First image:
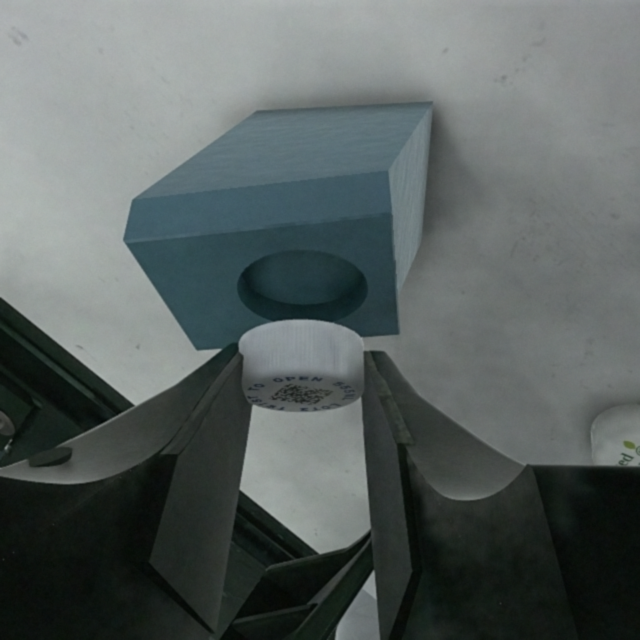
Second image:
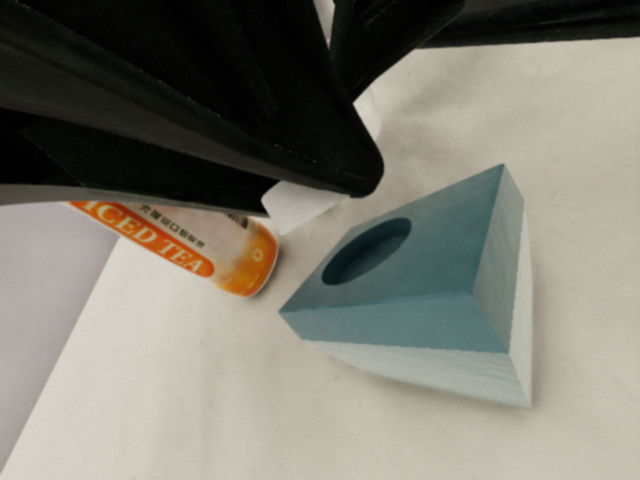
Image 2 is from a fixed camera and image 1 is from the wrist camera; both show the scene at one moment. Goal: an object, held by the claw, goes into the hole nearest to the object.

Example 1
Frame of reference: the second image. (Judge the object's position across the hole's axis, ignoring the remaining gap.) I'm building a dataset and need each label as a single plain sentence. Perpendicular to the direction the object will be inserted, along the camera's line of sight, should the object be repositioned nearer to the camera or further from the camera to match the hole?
It should be repositioned further from the camera.

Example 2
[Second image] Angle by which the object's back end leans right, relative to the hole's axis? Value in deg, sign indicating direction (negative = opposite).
5

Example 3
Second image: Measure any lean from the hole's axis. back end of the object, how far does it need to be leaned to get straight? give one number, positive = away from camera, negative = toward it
-4°

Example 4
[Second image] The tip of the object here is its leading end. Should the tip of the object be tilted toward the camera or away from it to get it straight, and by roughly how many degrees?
Away from the camera, 4°

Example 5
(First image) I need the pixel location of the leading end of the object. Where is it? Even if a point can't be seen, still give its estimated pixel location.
(301, 346)

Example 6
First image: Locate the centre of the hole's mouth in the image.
(302, 291)

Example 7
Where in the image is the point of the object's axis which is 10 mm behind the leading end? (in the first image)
(301, 385)

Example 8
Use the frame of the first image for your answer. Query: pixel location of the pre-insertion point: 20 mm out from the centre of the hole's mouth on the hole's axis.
(301, 357)

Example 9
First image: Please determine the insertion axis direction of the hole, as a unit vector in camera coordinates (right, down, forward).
[0.00, -0.84, 0.54]

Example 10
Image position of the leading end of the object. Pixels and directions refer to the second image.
(322, 209)

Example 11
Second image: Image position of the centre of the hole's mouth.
(363, 249)

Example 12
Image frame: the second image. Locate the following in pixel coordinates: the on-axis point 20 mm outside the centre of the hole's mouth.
(328, 200)

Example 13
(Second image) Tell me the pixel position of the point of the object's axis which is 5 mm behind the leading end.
(314, 195)

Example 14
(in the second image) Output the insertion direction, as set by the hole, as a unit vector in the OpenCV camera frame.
[0.59, 0.78, 0.20]

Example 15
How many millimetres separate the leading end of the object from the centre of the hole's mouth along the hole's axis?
19 mm

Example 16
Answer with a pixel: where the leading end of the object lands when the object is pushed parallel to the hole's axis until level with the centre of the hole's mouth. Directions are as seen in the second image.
(357, 256)

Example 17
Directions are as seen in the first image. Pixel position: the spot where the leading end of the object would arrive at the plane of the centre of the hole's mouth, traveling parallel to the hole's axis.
(302, 282)
